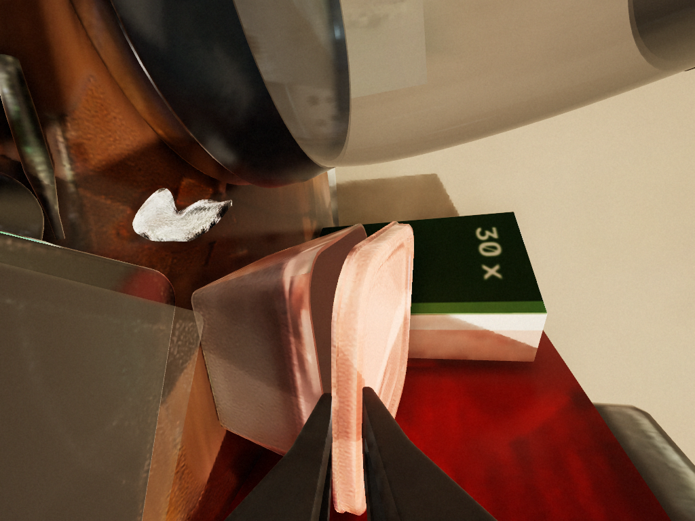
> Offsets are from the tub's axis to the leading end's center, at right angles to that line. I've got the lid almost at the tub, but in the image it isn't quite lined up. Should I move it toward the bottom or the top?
top

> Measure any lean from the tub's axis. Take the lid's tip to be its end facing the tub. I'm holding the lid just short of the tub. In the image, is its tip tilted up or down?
Up

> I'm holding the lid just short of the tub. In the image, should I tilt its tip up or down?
Down

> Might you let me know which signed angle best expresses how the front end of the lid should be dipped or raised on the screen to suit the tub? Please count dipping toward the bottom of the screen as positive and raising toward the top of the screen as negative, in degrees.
+8°
